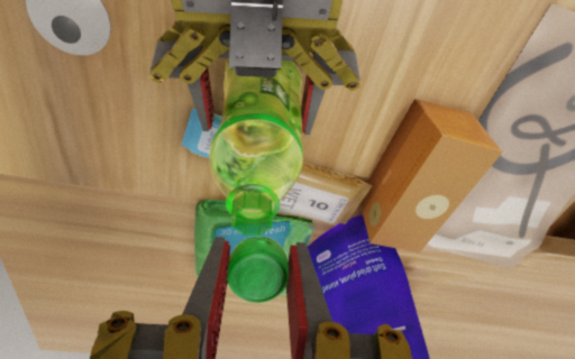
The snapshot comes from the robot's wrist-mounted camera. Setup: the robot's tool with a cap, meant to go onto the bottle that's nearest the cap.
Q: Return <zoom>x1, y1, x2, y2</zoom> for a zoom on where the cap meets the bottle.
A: <zoom>190, 180, 330, 320</zoom>
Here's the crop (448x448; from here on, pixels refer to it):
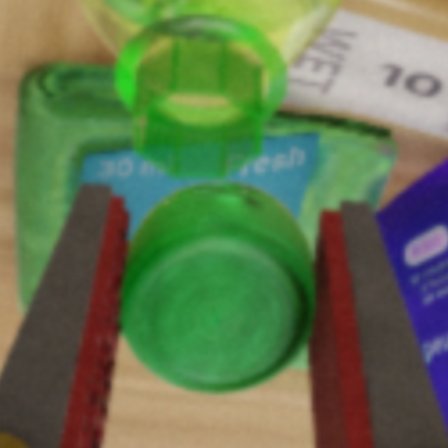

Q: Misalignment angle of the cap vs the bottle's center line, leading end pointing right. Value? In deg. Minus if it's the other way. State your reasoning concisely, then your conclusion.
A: Leading end at (219, 257)
10 mm back along its center line: (218, 292)
If it were straight, that would be at (217, 309)
The difference has a component of 0.5 px right
At about 6.51 px/mm, that's 0.5 / 6.51 = 0.1 mm
Its tail end leans asin(0.1 / 10) = 1° that way, so its leading end points left
Final answer: -1

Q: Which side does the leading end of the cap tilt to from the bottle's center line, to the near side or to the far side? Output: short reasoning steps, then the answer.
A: If it were straight, the cap would be seen about 52° from end-on
It's seen about 32° from end-on
Its tail end leans 52 - 32 = 20° to the near side, so its leading end points to the far side
Final answer: far side
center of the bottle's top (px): (197, 135)
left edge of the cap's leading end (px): (131, 254)
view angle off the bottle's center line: 47°
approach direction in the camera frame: [-0.02, -0.64, 0.77]
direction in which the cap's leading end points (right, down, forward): [-0.06, -0.34, 0.94]

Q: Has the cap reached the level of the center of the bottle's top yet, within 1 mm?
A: no
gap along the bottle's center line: 26.1 mm
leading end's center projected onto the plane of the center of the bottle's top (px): (225, 138)
